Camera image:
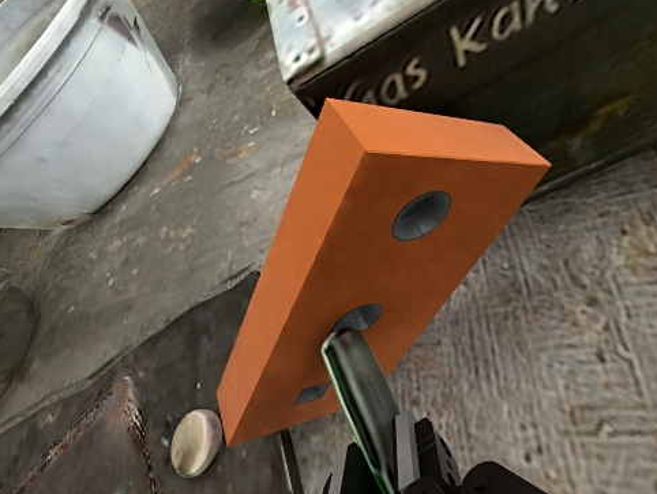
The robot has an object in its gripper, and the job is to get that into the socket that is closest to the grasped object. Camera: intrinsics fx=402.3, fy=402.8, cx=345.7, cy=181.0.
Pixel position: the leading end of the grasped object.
(338, 334)
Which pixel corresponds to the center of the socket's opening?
(357, 321)
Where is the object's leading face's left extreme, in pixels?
(320, 343)
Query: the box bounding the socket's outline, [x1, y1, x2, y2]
[333, 304, 380, 337]
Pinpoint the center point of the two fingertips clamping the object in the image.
(388, 464)
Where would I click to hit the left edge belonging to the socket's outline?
(333, 334)
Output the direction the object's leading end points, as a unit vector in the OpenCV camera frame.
[-0.43, -0.75, 0.50]
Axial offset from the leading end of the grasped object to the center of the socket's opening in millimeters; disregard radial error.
3.5 mm
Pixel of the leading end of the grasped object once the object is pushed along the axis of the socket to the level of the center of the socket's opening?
(335, 327)
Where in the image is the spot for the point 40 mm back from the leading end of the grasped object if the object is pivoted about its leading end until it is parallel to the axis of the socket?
(381, 430)
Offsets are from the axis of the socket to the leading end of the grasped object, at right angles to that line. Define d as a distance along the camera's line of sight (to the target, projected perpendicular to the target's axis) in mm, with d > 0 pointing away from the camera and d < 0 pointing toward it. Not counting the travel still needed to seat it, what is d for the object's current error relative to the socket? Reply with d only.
-5.5
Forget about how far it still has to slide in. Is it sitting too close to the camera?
Yes
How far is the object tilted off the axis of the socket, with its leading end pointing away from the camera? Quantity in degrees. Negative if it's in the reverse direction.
-12.0
